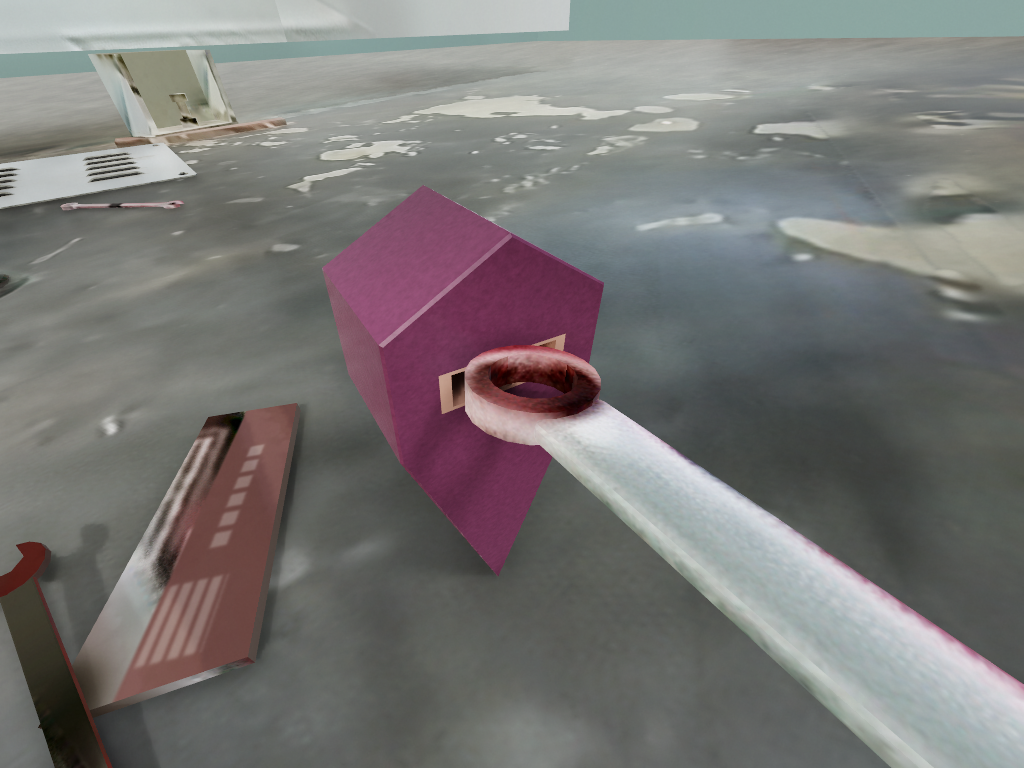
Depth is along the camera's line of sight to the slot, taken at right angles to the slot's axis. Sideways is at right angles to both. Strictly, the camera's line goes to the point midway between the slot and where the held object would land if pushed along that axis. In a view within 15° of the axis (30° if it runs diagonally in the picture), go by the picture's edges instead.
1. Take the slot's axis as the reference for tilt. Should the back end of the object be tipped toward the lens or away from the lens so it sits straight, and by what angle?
Away from the lens, 4.5°
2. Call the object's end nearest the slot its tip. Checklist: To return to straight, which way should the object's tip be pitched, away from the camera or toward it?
The tip should be pitched 4.5° toward the camera.
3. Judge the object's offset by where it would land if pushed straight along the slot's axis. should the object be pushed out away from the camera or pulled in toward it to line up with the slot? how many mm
pushed out away from the camera, 6.2 mm
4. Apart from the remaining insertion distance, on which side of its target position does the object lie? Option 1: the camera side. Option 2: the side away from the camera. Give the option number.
1
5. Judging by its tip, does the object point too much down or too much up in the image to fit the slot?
down
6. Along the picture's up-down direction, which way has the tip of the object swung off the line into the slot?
Downward
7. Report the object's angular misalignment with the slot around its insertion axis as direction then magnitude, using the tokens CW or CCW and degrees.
CW 4.8
